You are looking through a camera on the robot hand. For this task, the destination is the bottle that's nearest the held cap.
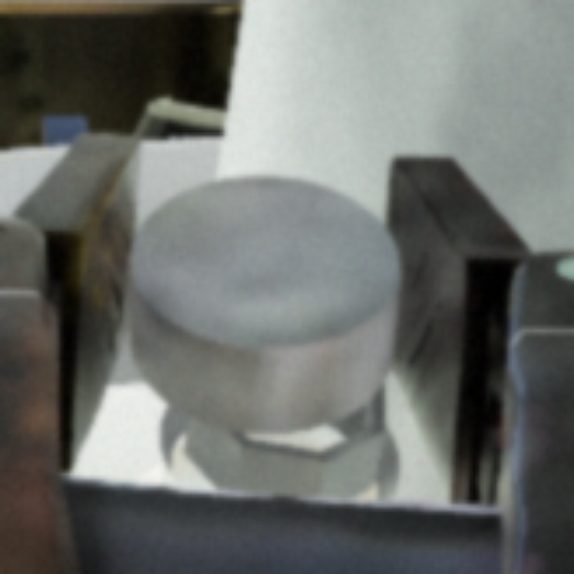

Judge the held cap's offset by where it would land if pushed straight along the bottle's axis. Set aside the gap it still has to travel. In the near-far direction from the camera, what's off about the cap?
It's too near the camera.
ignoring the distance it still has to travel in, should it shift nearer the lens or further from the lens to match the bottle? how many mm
further from the lens, 3 mm
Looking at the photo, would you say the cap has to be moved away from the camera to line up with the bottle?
Yes
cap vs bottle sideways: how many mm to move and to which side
4 mm, right
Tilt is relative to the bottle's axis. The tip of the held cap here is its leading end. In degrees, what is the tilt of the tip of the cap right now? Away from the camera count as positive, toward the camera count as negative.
+6°
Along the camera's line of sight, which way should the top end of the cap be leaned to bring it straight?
Away from the camera
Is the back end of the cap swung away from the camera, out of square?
No
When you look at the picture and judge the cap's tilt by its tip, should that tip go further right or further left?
The tip should go further left.
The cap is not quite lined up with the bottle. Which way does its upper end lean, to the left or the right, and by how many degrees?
To the left, 6°
